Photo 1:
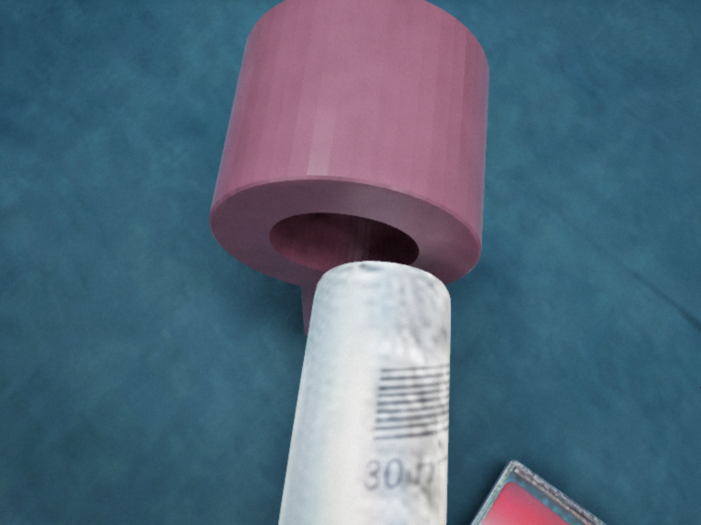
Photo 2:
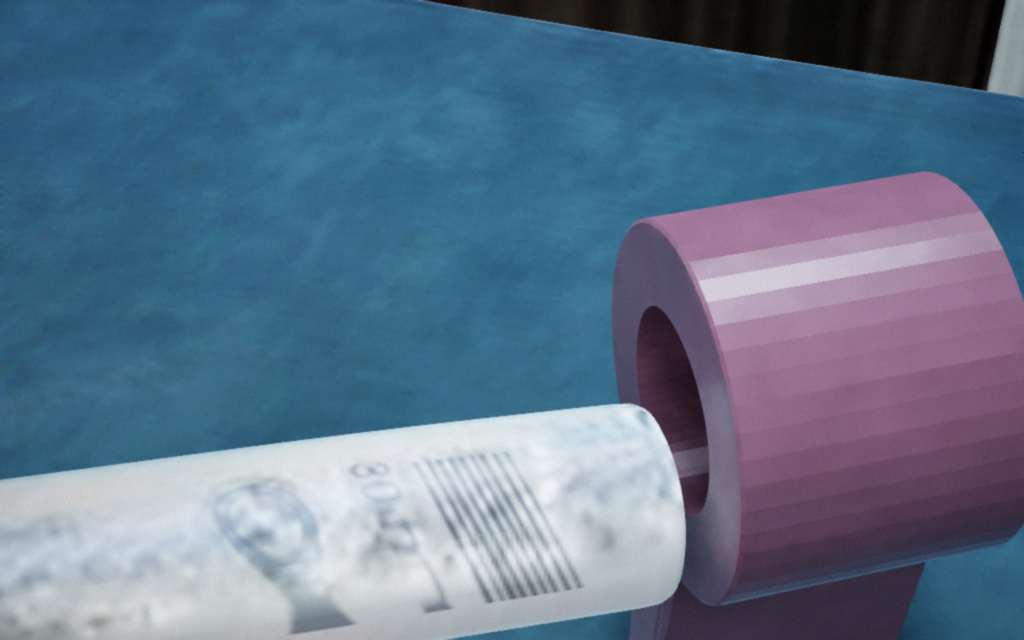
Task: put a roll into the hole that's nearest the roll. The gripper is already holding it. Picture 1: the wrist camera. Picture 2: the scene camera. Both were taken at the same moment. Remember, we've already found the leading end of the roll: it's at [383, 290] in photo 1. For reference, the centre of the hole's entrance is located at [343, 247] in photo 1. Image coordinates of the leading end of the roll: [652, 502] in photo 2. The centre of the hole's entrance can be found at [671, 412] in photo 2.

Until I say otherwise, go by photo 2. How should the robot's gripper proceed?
Tilt the roll's rear end 3.4 degrees toward the bottom of the picture and 4.3 degrees away from the viewer, pivoting on its leading end. Shift the roll 14.7 mm toward the top of the picture and 0.8 mm away from the viewer. Then push it straight in.
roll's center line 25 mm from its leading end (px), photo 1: [375, 380]
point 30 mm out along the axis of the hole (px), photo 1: [329, 360]
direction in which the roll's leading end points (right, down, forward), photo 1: [0.10, -0.87, 0.48]
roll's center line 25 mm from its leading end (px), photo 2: [515, 521]
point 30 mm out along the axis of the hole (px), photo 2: [506, 443]
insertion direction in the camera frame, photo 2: [0.96, -0.17, 0.21]
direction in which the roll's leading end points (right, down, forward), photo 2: [0.96, -0.10, 0.28]
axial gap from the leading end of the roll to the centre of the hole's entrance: 6.8 mm
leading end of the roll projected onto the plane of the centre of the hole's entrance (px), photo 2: [689, 494]
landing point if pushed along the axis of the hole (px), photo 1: [385, 266]
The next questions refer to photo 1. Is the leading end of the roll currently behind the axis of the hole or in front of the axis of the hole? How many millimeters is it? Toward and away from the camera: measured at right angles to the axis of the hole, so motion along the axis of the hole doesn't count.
9.4 mm behind
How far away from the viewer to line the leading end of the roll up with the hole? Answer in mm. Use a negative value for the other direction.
-9.4
